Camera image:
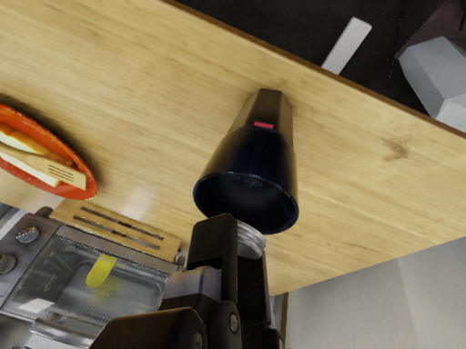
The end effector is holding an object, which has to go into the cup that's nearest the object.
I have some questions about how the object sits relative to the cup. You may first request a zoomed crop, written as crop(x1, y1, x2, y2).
crop(110, 40, 360, 290)
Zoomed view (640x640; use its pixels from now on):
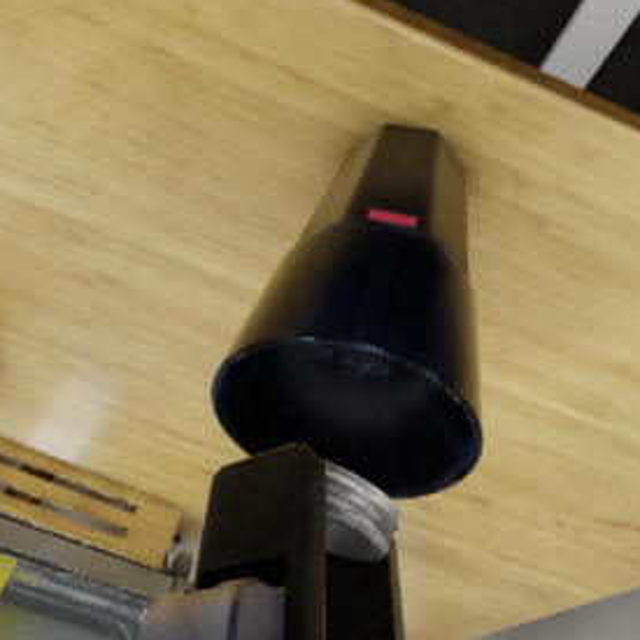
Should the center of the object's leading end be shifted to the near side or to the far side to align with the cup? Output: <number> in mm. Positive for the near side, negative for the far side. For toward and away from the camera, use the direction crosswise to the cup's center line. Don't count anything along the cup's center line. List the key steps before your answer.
Leading end at (329, 488), cup at (339, 432)
Gap along the axis ≈ 30.7 mm
Pushed straight in, it lands at (356, 375)
Its miss has a component of 58.8 px to the near side
Scale that way ≈ 2.18 px/mm
Offset = 58.8 / 2.18 = 27.0 mm
Final answer: -27.0
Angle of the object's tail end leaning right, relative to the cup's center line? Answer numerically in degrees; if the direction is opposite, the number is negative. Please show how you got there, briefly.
Leading end at (329, 488)
10 mm back along its center line: (310, 533)
If it were straight, that would be at (318, 534)
The difference has a component of 8.6 px left
At about 5.07 px/mm, that's 8.6 / 5.07 = 1.7 mm
Its tail end leans asin(1.7 / 10) = 10° that way, so its leading end points right
Final answer: -10
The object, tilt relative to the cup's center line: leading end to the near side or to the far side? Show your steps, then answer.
If it were straight, the object would be seen about 64° from end-on
It's seen about 73° from end-on
Its tail end leans 73 - 64 = 9° to the far side, so its leading end points to the near side
Final answer: Near side
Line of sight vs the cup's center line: 58 deg
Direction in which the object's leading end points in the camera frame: [0.40, -0.77, 0.49]
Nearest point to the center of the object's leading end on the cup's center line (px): (314, 536)
